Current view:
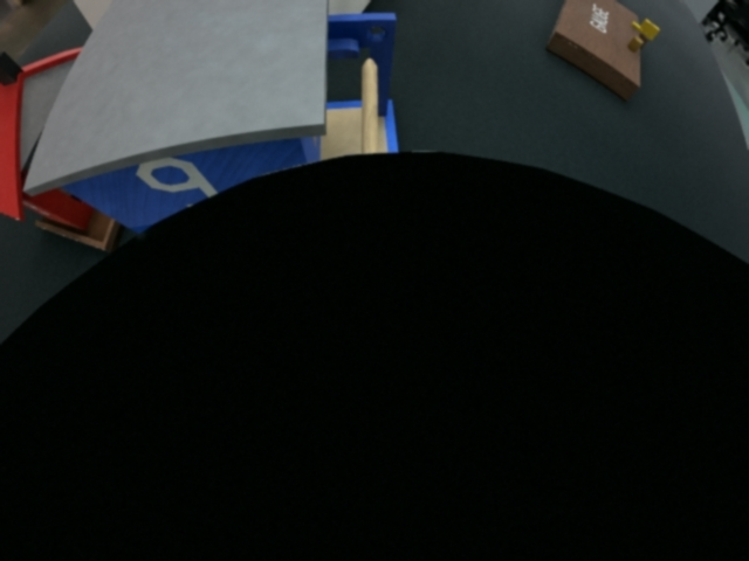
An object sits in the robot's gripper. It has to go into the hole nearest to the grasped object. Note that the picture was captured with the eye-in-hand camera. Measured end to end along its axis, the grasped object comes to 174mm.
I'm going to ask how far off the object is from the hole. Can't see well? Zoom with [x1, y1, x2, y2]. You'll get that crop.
[290, 0, 410, 120]
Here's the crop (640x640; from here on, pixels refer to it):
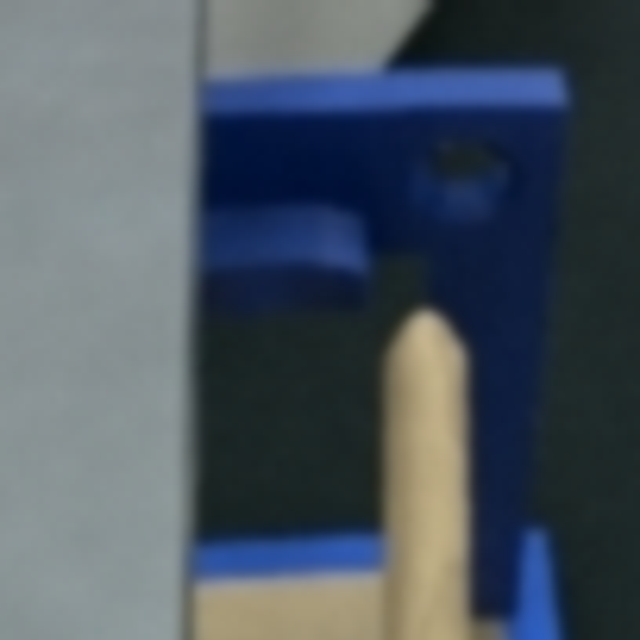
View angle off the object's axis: 53°
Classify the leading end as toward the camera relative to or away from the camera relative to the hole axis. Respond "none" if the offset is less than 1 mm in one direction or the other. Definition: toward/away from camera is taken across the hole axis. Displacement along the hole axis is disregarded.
Toward
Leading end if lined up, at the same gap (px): (483, 331)
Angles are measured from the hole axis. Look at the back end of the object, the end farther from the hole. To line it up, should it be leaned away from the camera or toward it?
Toward it
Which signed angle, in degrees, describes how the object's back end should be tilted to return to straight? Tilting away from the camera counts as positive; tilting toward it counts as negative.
-10°
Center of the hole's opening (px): (465, 181)
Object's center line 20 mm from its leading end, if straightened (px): (437, 452)
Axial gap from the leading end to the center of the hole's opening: 27.0 mm
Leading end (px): (426, 320)
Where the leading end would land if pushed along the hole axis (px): (412, 170)
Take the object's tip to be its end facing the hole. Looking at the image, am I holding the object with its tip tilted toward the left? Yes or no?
No
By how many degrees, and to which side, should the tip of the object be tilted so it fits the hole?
4° to the left
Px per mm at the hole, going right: 9.0
